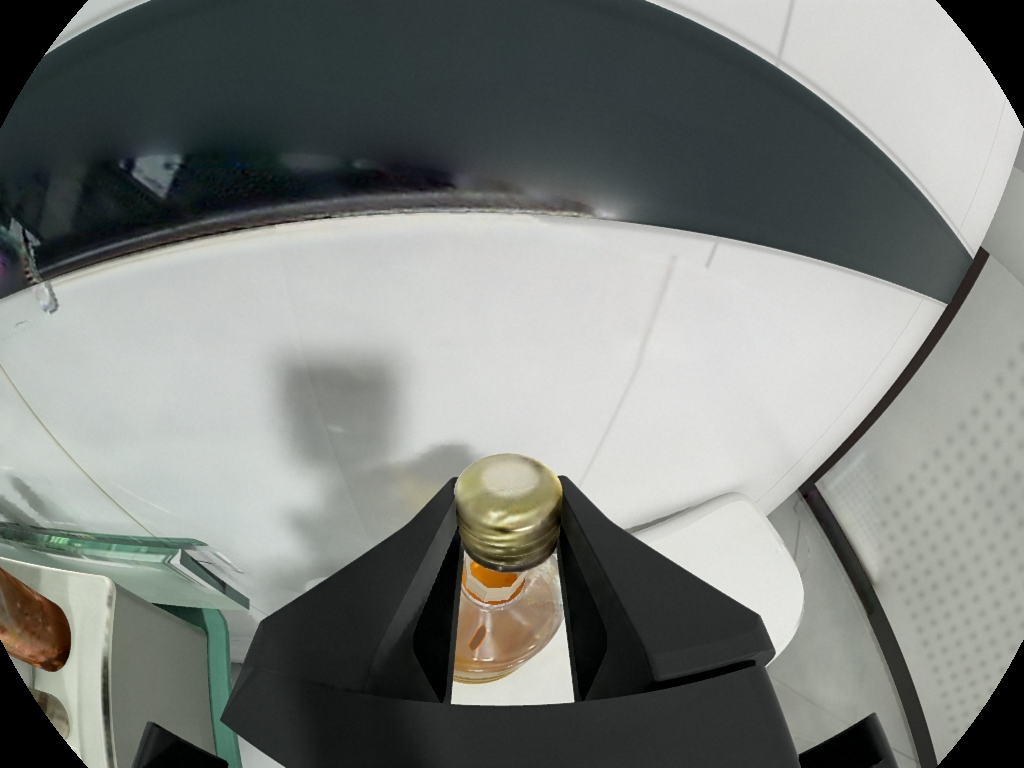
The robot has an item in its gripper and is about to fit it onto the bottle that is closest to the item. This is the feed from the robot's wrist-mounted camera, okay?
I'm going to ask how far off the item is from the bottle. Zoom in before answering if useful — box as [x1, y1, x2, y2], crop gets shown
[370, 430, 590, 650]
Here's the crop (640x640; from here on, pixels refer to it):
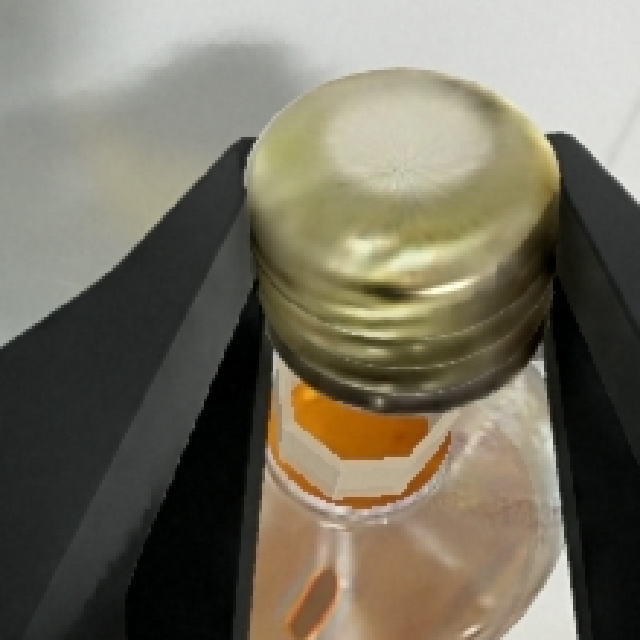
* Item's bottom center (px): [406, 292]
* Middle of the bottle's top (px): [368, 388]
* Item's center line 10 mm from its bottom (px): [406, 230]
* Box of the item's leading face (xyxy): [260, 184, 551, 416]
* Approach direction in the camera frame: [-0.14, 0.71, 0.69]
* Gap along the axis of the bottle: 34 mm
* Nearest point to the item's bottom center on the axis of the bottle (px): [403, 277]
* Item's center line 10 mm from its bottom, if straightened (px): [420, 248]
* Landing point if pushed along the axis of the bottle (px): [370, 400]
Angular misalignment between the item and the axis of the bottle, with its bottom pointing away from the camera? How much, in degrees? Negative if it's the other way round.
-9
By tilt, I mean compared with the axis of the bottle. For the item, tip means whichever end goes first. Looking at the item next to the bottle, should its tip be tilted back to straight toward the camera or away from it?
Its tip should be tilted back away from the camera.
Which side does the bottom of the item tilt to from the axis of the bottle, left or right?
Right
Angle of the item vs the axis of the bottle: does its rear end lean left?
Yes
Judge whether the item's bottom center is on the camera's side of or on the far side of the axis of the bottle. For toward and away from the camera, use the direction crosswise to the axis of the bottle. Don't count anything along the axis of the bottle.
Camera's side
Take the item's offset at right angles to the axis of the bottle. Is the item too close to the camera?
Yes.
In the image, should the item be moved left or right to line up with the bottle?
Left
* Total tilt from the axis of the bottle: 13°
